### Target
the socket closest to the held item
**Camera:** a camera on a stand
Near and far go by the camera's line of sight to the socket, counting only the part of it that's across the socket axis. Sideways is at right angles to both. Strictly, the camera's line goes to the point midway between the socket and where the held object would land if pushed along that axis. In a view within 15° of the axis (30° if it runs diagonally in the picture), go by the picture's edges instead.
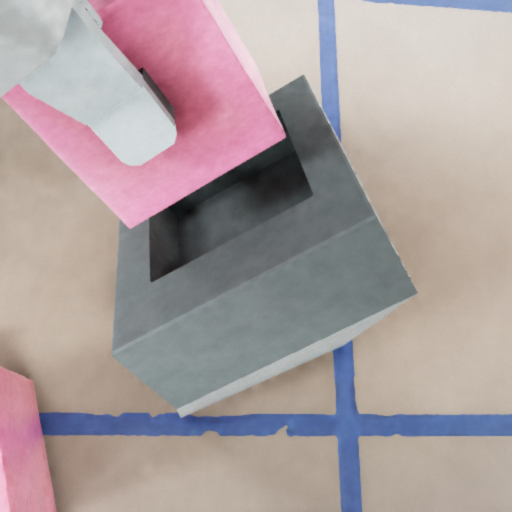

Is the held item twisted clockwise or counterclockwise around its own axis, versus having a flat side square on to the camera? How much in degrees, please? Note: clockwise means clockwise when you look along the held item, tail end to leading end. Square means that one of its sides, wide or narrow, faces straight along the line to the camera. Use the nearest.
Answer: Clockwise, 14°
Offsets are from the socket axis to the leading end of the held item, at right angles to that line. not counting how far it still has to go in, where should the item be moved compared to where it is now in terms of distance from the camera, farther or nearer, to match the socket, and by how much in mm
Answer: nearer, 2.2 mm
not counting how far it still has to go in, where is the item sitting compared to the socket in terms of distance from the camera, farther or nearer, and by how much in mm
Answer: farther, 2.2 mm
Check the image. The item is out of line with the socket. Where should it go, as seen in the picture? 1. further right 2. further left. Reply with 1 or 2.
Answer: 2
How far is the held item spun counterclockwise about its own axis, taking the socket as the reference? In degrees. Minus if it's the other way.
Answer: 0
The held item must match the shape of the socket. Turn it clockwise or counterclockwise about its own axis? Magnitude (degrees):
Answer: 0°
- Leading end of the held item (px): (198, 140)
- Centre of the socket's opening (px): (219, 189)
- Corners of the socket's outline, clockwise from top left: (148, 184), (279, 107), (313, 195), (149, 284)
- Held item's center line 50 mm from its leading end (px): (104, 18)
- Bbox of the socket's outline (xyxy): [148, 107, 313, 284]
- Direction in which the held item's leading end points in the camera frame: [0.50, 0.61, 0.61]
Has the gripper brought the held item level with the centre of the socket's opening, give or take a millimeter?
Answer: No
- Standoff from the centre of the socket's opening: 19.2 mm
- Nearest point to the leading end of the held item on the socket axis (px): (190, 150)
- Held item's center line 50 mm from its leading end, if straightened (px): (107, 16)
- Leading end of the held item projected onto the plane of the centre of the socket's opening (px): (227, 179)
